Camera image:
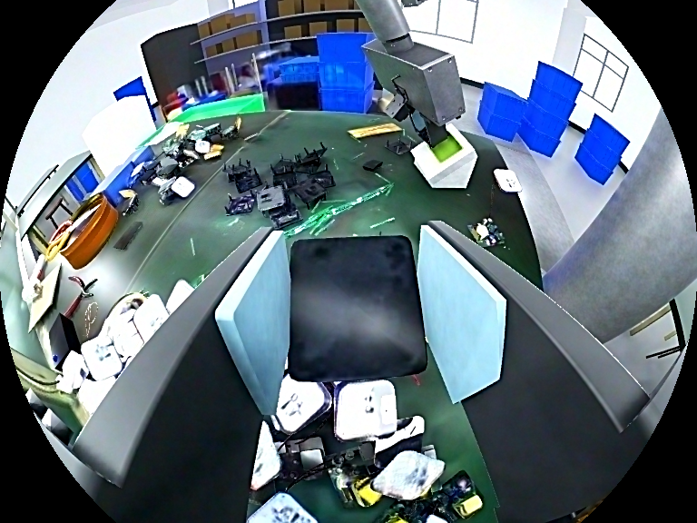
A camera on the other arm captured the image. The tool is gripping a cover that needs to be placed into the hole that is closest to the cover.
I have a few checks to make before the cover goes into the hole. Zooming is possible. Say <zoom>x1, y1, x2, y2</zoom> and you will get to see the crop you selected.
<zoom>390, 90, 490, 190</zoom>
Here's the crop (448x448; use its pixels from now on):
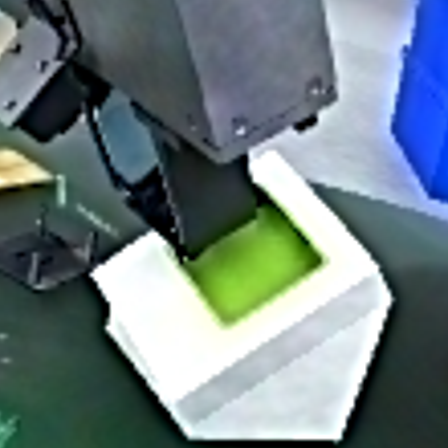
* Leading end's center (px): (192, 197)
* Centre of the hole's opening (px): (243, 253)
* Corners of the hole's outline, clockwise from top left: (166, 246), (259, 183), (326, 262), (225, 328)
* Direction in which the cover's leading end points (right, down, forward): [0.69, 0.12, 0.72]
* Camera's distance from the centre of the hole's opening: 41.1 cm
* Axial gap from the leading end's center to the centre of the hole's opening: 10.7 mm
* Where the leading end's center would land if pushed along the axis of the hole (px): (204, 214)

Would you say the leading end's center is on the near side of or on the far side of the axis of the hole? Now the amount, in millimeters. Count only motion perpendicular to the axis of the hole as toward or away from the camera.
26.9 mm to the far side

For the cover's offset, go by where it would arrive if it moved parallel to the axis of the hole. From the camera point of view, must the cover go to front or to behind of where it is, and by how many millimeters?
To front, 26.9 mm

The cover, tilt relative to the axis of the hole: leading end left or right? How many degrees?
4 deg right
